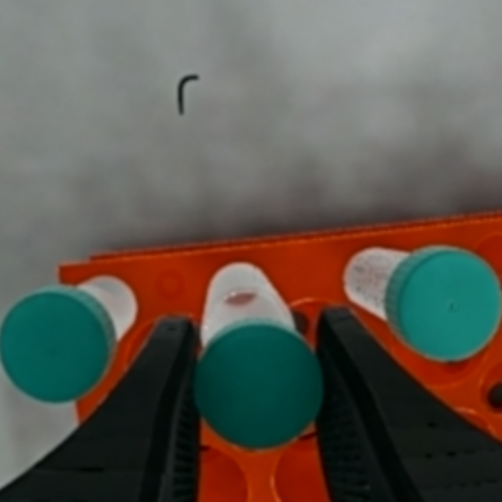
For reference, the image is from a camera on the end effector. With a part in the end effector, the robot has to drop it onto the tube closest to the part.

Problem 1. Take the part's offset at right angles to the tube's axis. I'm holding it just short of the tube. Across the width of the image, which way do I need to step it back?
To the left.
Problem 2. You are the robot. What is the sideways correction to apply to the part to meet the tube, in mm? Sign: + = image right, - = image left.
-1 mm
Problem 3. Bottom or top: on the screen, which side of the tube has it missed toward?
bottom
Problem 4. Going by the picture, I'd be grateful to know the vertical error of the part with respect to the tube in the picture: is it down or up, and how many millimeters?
Down, 7 mm
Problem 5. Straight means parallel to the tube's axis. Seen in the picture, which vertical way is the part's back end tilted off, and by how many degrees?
Up, 3.8°
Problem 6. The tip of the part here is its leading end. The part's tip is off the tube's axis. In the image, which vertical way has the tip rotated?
Down
